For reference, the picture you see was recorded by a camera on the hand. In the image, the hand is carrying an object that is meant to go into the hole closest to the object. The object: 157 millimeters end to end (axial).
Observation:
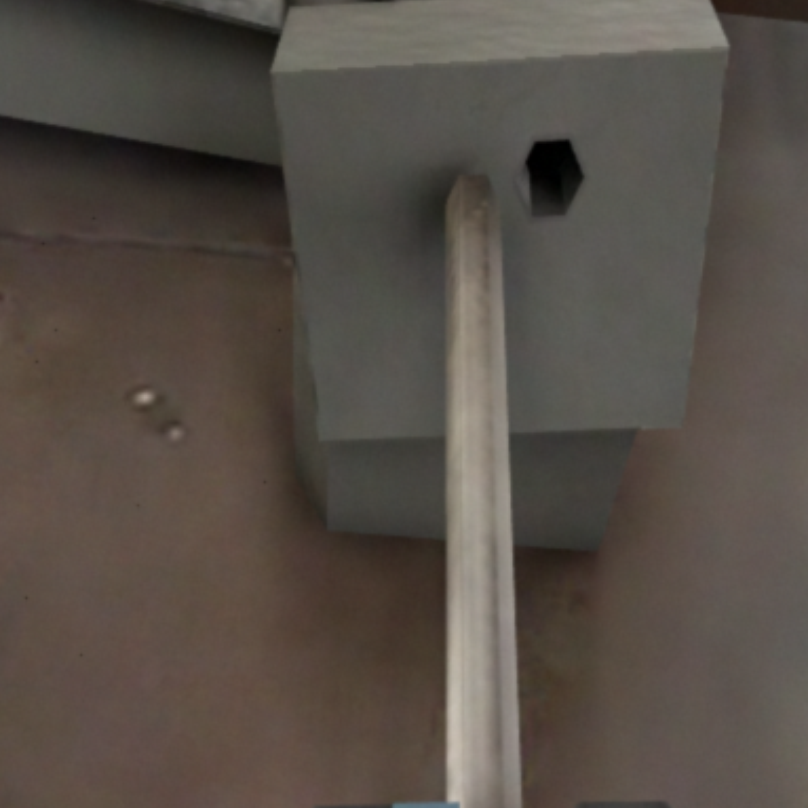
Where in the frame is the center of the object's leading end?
(472, 202)
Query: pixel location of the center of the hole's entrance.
(550, 179)
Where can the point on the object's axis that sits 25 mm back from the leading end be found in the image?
(475, 354)
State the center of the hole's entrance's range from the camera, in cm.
15.3 cm
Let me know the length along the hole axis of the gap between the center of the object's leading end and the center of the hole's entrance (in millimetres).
4
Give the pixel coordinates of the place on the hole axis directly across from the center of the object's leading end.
(552, 194)
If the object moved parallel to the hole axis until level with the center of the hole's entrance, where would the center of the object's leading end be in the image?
(472, 187)
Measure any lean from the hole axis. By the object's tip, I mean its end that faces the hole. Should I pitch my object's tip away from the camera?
Yes.
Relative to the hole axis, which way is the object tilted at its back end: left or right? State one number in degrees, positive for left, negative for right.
1
